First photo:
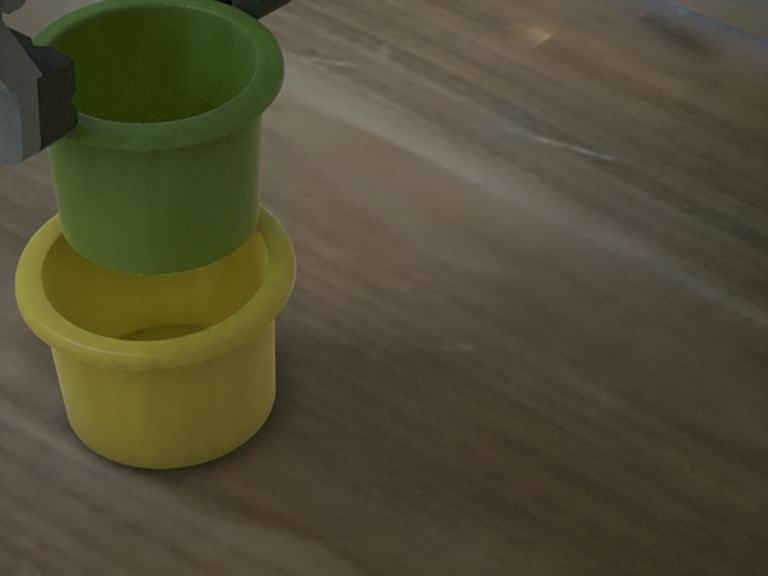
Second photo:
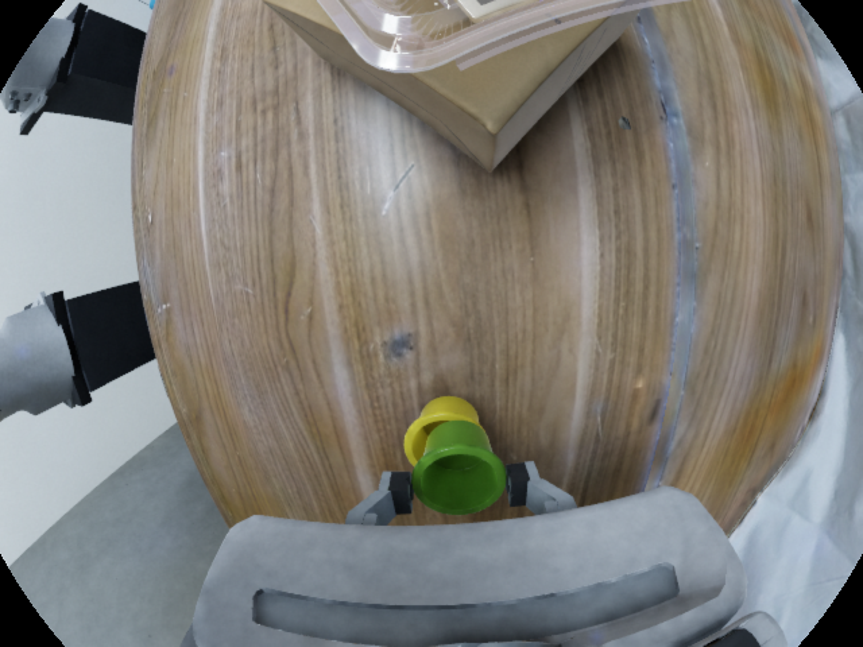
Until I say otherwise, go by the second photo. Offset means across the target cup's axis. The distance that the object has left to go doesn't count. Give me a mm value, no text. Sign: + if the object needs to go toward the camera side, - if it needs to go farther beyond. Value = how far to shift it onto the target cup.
-7
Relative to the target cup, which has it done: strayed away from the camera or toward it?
toward
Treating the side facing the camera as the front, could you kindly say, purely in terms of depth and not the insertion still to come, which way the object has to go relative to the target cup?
Toward the back
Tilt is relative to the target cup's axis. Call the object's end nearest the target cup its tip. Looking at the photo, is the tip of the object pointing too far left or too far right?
It's pointing too far left.
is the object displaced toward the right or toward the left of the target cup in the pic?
toward the right
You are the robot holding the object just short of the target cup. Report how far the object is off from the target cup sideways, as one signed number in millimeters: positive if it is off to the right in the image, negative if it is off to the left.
+7 mm
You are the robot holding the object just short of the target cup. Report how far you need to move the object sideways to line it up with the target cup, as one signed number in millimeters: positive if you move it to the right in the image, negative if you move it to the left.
-7 mm
